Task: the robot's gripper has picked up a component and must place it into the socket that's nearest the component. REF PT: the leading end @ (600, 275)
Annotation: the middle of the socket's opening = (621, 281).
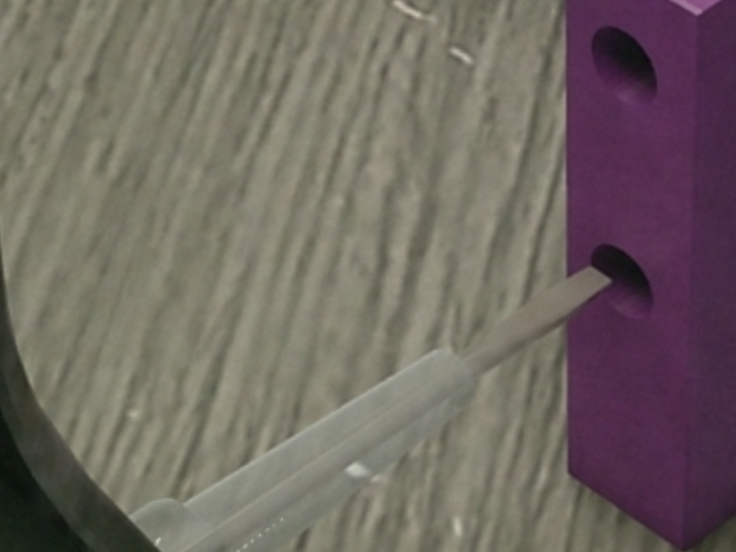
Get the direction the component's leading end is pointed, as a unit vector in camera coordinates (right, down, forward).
[0.61, -0.43, 0.67]

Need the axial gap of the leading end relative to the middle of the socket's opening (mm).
2

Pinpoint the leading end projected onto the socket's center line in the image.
(607, 292)

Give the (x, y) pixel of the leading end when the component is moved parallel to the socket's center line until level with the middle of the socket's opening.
(615, 264)

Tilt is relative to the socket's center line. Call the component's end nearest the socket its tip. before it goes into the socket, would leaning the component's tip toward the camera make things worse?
no

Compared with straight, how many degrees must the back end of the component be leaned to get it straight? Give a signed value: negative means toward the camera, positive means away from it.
+10°

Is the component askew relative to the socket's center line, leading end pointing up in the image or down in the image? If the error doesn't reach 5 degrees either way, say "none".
none

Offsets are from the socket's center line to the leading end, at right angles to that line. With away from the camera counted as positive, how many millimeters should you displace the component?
1 mm

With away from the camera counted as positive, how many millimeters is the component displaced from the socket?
-1 mm
